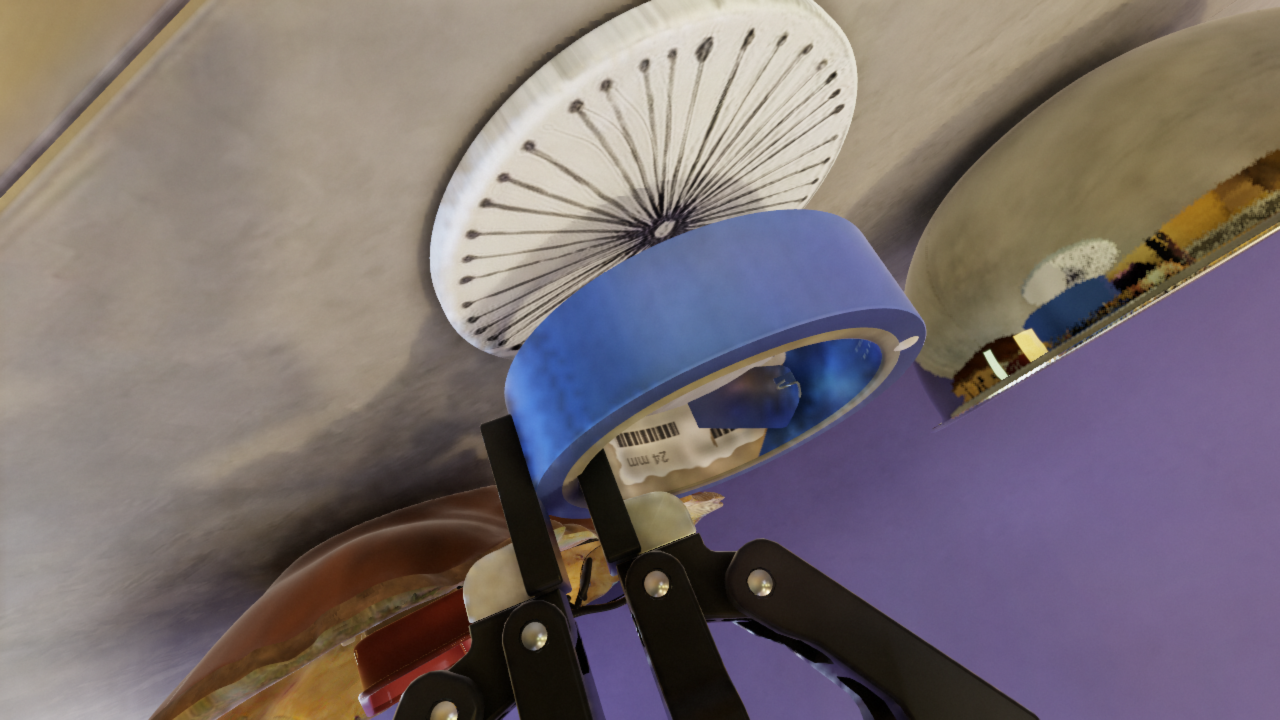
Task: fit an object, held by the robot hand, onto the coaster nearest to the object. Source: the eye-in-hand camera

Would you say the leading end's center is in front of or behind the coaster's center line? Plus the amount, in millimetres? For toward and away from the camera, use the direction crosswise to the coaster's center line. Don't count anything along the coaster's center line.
19.0 mm behind
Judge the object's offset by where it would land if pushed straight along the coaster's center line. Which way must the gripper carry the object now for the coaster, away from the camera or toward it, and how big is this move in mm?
Toward the camera, 19.0 mm.
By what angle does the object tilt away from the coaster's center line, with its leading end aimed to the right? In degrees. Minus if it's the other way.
+6
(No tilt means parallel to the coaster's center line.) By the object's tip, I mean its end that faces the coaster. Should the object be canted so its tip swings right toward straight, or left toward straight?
Left
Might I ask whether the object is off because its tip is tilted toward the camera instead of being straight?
No
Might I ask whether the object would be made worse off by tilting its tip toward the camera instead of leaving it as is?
No
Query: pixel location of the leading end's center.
[691, 348]
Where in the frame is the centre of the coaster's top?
[664, 231]
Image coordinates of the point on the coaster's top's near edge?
[577, 77]
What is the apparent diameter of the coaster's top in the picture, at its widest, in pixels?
490
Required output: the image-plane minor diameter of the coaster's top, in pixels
252
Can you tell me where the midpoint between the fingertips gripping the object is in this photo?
[538, 422]
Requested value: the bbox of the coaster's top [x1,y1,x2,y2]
[441, 4, 861, 363]
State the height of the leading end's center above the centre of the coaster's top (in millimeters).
21.0
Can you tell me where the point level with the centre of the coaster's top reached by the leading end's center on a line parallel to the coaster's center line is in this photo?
[649, 284]
